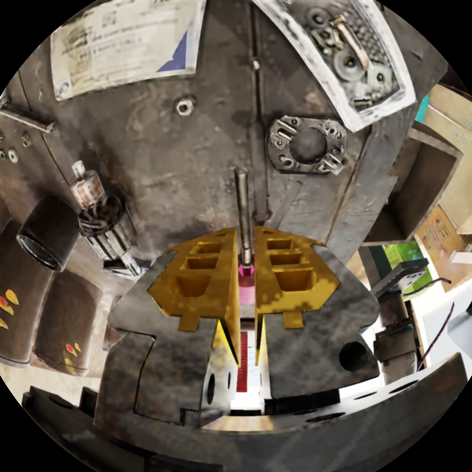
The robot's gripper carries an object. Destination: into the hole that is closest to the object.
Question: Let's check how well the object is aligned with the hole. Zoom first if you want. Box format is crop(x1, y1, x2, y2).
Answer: crop(210, 210, 310, 310)
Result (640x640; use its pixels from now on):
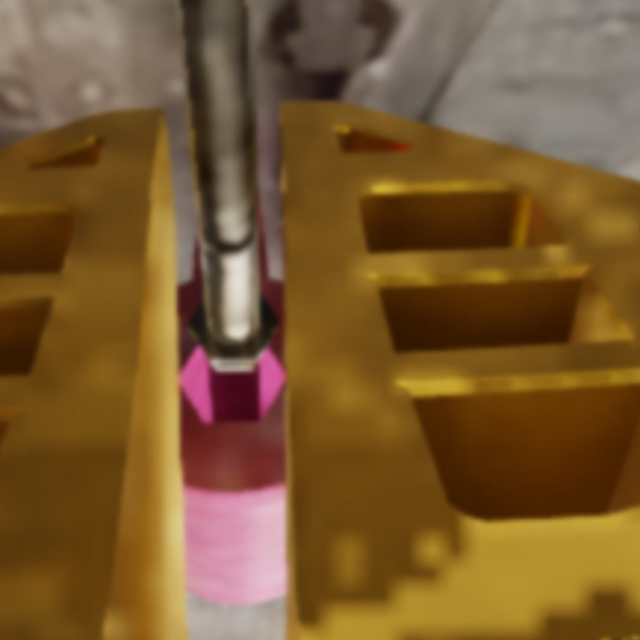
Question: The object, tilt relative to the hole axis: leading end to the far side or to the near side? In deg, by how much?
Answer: Far side, 5.0 degrees
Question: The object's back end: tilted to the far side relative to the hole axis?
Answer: No
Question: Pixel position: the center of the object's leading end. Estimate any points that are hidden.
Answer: (234, 342)
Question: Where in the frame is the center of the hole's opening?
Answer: (232, 377)
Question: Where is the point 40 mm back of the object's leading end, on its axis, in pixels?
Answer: (219, 94)
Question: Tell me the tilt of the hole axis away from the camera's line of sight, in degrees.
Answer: 28.8 degrees
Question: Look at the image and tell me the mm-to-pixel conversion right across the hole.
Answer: 9.8
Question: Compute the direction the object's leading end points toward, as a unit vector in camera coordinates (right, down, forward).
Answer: [0.08, 0.56, 0.83]
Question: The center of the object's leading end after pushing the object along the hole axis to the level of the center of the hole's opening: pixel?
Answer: (236, 375)
